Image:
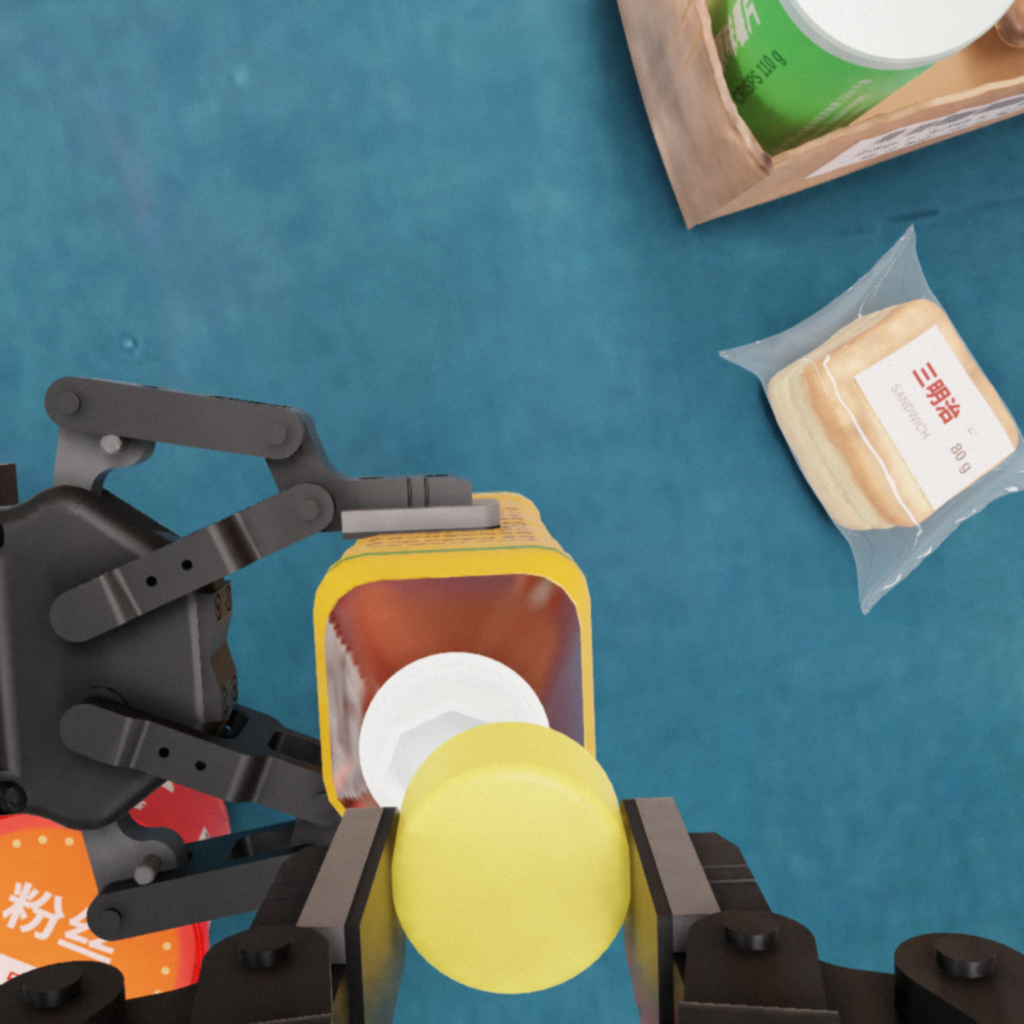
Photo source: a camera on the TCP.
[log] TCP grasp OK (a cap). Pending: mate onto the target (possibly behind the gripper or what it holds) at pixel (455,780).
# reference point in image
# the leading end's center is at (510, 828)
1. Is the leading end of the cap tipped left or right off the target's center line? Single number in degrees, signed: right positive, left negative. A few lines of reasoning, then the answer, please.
Leading end at (510, 828)
10 mm back along its center line: (511, 858)
If it were straight, that would be at (513, 856)
The difference has a component of 1.8 px left
At about 7.64 px/mm, that's 1.8 / 7.64 = 0.2 mm
Its tail end leans asin(0.2 / 10) = 1° that way, so its leading end points right
So: 1
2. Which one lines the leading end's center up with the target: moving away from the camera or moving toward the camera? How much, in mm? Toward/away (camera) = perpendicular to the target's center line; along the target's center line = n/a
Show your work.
Leading end at (510, 828), target at (455, 780)
Gap along the axis ≈ 19.3 mm
Pushed straight on, it lands at (505, 782)
Its miss has a component of 3.8 px away from the camera
Scale that way ≈ 6.23 px/mm
Offset = 3.8 / 6.23 = 0.6 mm
So: Toward, 0.6 mm
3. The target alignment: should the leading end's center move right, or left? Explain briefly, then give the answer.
Leading end at (510, 828), target at (455, 780)
Gap along the axis ≈ 19.3 mm
Pushed straight on, it lands at (505, 782)
Its miss has a component of 49.9 px right
Scale that way ≈ 6.41 px/mm
Offset = 49.9 / 6.41 = 7.8 mm
So: Left
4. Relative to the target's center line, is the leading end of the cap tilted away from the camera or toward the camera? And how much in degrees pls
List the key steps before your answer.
If it were straight, the cap would be seen about 21° from end-on
It's seen about 23° from end-on
Its tail end leans 23 - 21 = 2° away from the camera, so its leading end points toward the camera
So: Toward, 2°
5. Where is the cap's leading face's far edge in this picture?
(513, 933)
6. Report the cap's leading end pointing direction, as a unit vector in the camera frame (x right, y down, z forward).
[-0.02, -0.13, 0.99]
